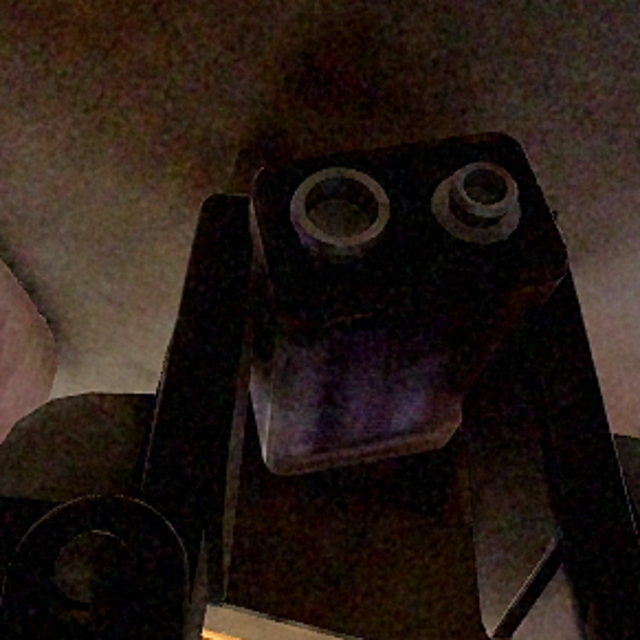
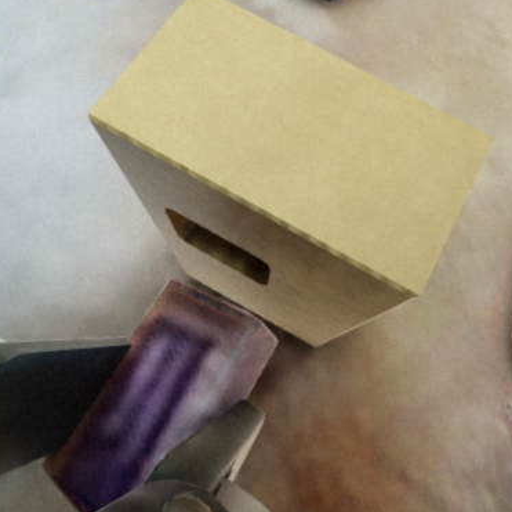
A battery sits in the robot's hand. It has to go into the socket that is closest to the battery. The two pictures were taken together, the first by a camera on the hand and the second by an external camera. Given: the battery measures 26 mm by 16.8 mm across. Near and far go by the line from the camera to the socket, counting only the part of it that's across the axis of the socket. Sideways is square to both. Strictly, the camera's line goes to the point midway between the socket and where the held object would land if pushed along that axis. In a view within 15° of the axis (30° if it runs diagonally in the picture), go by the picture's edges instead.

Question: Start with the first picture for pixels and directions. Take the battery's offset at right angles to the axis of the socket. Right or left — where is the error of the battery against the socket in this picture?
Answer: Left

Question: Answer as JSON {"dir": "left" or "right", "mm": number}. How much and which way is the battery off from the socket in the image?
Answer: {"dir": "left", "mm": 8.6}

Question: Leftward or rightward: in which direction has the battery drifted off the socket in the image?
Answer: Leftward

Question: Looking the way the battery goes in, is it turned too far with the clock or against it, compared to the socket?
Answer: Against it

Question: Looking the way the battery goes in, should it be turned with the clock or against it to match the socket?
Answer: With it

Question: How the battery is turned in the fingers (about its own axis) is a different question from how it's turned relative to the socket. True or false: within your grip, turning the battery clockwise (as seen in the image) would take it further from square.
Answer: False

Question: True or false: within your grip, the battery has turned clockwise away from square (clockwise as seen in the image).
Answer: False
